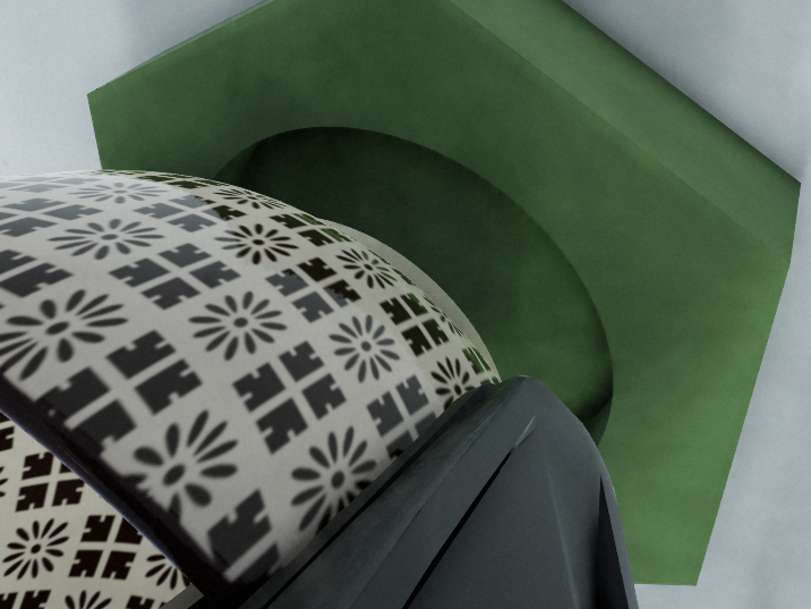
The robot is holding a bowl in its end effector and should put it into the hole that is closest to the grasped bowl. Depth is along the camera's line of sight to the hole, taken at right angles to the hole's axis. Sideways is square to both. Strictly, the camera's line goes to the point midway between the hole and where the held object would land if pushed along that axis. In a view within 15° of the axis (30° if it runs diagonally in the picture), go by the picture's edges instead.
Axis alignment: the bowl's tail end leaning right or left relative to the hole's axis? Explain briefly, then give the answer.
Leading end at [351, 364]
30 mm back along its center line: [225, 508]
If it were straight, that would be at [241, 515]
The difference has a component of 17.2 px left
At about 7.89 px/mm, that's 17.2 / 7.89 = 2.2 mm
Its tail end leans asin(2.2 / 30) = 4° that way, so its leading end points right
Final answer: Left

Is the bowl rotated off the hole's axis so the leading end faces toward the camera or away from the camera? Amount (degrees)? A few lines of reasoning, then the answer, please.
If it were straight, the bowl would be seen about 50° from end-on
It's seen about 53° from end-on
Its tail end leans 53 - 50 = 3° away from the camera, so its leading end points toward the camera
Final answer: 3 deg toward

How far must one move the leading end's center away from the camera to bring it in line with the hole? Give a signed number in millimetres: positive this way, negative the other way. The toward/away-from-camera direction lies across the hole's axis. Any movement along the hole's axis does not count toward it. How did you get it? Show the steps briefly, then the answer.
Leading end at [351, 364], hole at [381, 335]
Gap along the axis ≈ 13.1 mm
Pushed straight in, it lands at [388, 314]
Its miss has a component of 21.1 px toward the camera
Scale that way ≈ 4.13 px/mm
Offset = 21.1 / 4.13 = 5.1 mm
Final answer: 5.1
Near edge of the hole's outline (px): [492, 184]
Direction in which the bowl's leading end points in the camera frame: [0.50, -0.45, 0.74]
